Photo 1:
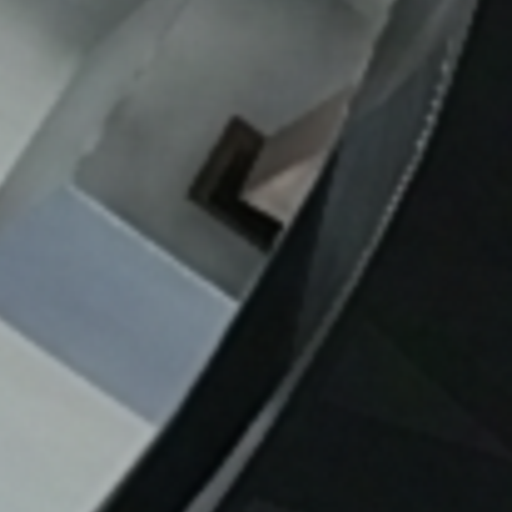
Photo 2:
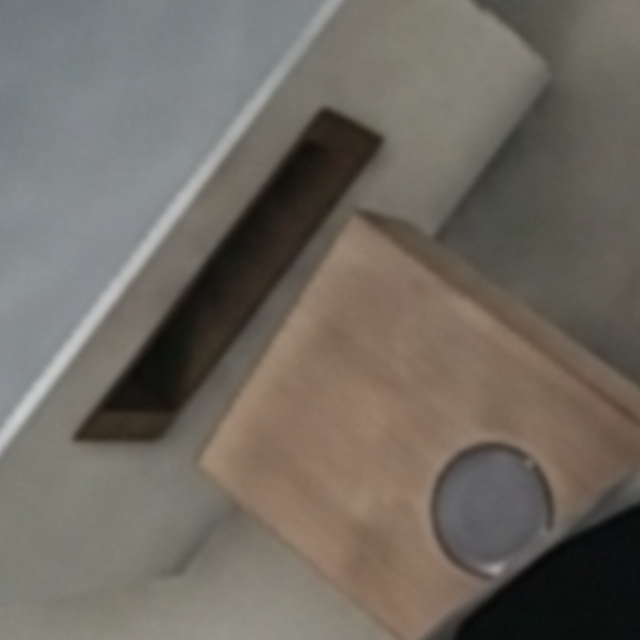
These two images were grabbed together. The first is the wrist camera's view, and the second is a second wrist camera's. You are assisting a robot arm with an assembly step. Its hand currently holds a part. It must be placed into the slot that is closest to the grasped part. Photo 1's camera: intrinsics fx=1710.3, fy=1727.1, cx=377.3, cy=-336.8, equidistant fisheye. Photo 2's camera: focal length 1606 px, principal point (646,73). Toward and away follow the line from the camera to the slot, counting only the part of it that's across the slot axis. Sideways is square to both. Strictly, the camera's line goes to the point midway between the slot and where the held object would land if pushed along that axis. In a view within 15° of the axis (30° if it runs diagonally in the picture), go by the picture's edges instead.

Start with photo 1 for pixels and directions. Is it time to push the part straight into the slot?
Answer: No. Swing the part's rear end 5° away from the viewer, pivoting on its leading end. Roll it 5° clockwise, as seen from its rear end. Then push it straight in.
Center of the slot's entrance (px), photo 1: (303,221)
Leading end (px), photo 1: (328,210)
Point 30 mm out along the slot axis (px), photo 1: (452,144)
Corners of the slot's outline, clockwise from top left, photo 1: (246,132), (396,240), (360,309), (206,201)
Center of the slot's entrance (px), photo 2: (237,280)
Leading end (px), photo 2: (300,337)
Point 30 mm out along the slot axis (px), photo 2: (620,598)
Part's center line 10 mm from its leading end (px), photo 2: (424,433)
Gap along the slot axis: 5.5 mm
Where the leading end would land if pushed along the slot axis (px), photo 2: (235,283)
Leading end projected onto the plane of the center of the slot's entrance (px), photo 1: (304,222)
